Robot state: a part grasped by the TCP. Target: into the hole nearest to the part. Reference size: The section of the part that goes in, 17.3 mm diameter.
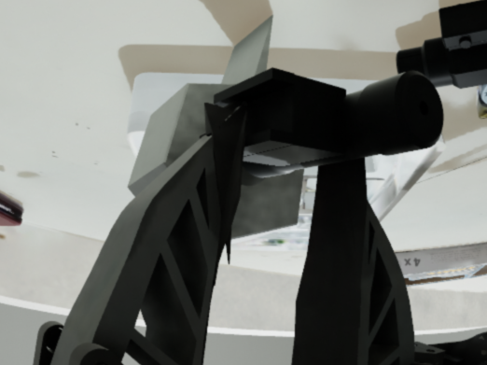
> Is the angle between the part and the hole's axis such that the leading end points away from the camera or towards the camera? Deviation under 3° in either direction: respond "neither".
Away

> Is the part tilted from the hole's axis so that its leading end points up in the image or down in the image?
Up

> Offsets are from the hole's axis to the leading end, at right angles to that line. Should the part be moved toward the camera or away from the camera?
away from the camera

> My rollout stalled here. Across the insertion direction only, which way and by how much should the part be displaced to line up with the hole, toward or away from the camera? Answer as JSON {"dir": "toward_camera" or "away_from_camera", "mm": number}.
{"dir": "away_from_camera", "mm": 3}

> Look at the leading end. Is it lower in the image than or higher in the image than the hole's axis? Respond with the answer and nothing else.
Lower

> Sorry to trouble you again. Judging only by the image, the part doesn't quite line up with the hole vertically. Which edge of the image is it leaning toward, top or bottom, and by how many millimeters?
Bottom, 1 mm

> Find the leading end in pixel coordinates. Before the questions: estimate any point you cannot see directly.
(258, 150)

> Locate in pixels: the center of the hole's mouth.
(244, 155)

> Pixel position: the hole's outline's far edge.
(264, 144)

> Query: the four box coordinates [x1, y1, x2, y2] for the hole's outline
[217, 125, 269, 185]

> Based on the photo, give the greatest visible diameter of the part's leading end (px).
55

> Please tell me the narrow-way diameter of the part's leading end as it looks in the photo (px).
45

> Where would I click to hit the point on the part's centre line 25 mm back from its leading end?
(309, 137)

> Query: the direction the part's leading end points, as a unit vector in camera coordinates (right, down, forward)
[-0.59, 0.22, 0.78]

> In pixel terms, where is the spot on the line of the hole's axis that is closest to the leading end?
(263, 144)

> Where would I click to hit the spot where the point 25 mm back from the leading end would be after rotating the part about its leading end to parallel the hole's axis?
(312, 120)

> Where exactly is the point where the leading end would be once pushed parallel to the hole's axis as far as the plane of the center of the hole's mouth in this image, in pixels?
(239, 160)
